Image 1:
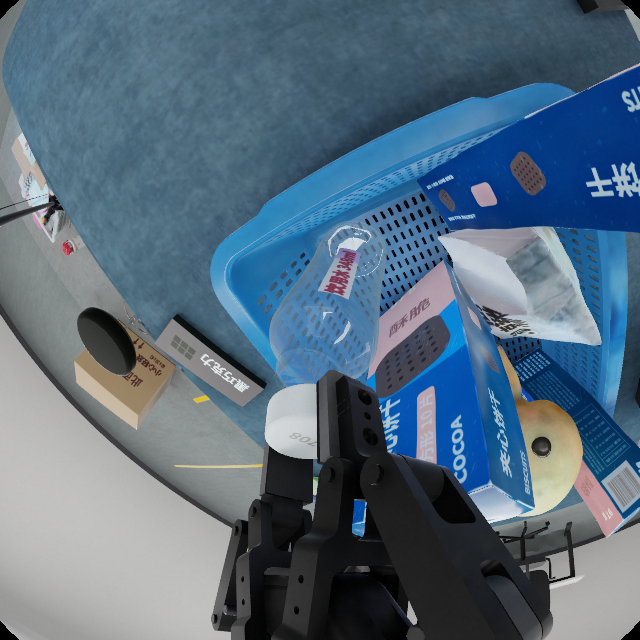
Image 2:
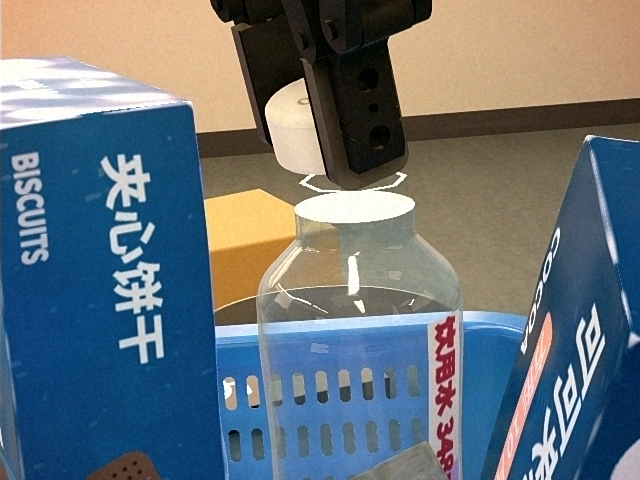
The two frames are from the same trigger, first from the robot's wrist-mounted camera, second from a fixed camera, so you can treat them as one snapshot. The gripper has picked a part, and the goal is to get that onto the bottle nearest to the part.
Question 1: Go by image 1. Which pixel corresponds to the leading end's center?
[309, 408]
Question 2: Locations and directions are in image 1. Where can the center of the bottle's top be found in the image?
[305, 387]
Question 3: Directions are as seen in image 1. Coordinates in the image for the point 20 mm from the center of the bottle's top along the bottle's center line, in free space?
[292, 422]
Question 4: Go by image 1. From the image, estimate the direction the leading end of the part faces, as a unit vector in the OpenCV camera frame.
[-0.02, -0.62, 0.79]
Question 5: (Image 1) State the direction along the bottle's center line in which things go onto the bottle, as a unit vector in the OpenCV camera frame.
[0.23, -0.56, 0.80]
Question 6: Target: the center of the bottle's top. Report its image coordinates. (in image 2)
[353, 179]
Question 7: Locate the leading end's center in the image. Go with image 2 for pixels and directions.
[340, 146]
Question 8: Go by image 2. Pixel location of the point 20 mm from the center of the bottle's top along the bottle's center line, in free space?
[349, 109]
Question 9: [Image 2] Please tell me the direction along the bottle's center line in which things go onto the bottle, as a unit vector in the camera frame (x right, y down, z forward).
[0.06, 0.96, 0.28]
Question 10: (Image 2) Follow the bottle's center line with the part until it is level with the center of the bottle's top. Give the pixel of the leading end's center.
[342, 182]
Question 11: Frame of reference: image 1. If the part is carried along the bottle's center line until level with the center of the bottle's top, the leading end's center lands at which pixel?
[315, 391]
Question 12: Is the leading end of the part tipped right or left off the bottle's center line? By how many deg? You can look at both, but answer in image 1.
left, 15 deg
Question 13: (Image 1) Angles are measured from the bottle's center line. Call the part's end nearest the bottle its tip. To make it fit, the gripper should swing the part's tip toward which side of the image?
Right
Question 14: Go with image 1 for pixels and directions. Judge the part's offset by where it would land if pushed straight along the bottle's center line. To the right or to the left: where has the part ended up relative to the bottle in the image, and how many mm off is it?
To the right, 4.8 mm
